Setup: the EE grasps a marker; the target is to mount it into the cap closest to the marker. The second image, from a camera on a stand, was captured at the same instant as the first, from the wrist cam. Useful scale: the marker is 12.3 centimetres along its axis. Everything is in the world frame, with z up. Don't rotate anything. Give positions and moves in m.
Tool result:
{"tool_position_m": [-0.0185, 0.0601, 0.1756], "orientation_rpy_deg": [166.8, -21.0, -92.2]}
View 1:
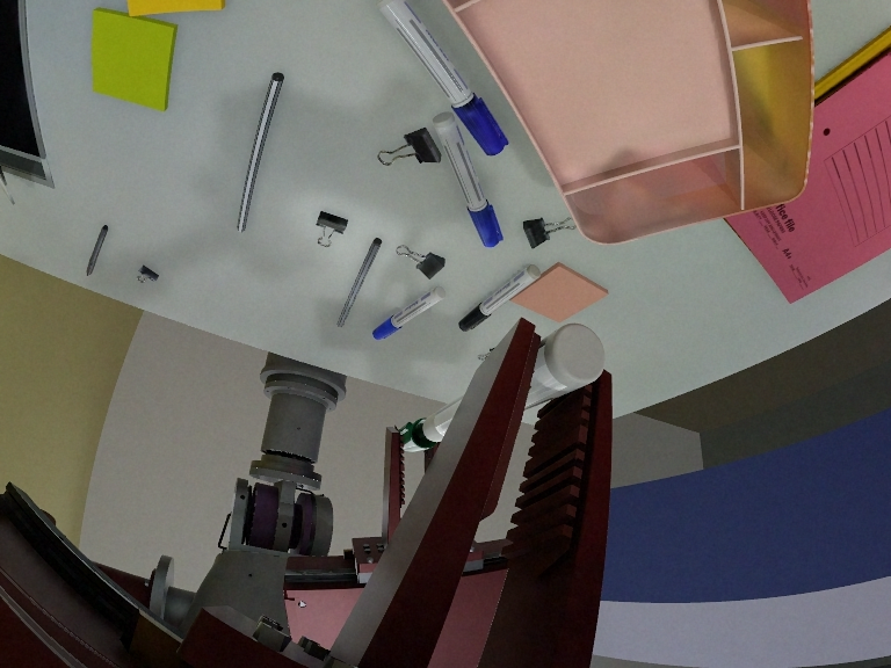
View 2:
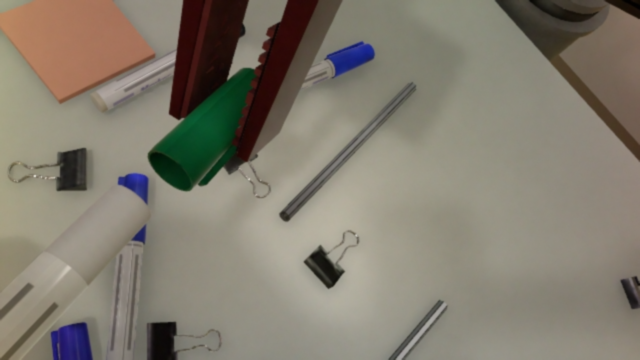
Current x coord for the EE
-0.0185 m
